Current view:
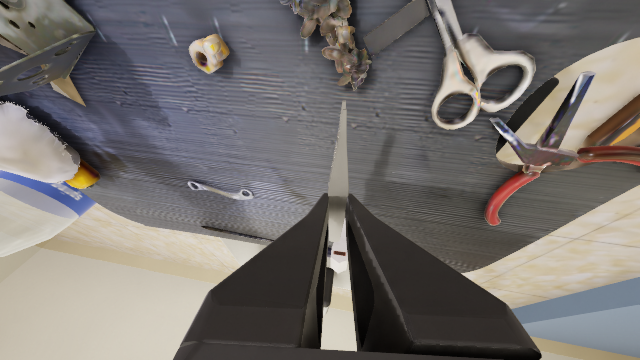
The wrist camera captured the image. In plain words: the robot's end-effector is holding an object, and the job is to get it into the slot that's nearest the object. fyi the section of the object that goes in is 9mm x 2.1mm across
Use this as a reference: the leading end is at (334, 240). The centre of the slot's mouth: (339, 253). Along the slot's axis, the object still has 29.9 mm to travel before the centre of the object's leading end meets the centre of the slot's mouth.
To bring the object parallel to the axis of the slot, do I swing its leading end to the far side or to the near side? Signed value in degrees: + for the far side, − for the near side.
-5

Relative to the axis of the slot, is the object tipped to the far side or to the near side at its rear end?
near side

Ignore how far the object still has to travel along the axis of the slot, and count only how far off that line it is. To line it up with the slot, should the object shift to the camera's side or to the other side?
the other side

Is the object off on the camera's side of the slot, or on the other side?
the camera's side

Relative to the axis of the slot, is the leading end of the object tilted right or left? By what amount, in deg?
left, 1°

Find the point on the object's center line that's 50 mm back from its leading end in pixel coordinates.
(336, 208)

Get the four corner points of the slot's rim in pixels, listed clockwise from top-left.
(334, 250), (345, 252), (345, 255), (334, 254)

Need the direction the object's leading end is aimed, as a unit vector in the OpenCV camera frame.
[0.03, 0.62, 0.78]

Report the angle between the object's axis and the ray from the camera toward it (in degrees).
21°

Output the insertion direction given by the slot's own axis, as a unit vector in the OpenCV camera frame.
[0.04, 0.69, 0.72]

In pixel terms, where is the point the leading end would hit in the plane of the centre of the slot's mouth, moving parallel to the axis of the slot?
(333, 255)

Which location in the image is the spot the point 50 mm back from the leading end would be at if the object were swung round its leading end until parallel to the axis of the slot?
(335, 202)
